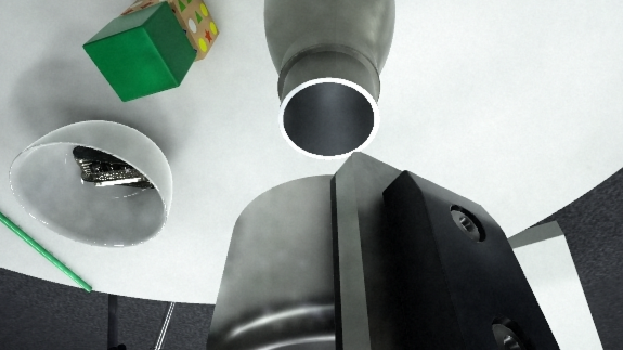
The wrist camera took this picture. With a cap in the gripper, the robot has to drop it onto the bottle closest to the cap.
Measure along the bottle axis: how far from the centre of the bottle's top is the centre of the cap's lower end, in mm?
50.5 mm
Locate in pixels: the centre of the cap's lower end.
[332, 240]
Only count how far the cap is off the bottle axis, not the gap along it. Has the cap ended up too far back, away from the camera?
No
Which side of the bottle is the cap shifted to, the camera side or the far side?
The camera side, 8.0 mm.
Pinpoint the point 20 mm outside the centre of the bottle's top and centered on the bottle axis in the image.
[328, 165]
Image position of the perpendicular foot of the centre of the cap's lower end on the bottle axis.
[328, 264]
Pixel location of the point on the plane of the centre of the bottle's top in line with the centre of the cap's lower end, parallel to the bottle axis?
[331, 100]
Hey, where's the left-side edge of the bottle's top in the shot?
[277, 121]
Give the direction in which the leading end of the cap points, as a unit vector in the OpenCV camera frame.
[0.02, -0.58, 0.81]
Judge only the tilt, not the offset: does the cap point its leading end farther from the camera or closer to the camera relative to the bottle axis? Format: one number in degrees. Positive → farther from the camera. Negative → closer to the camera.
0.3
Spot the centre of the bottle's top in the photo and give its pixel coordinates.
[328, 121]
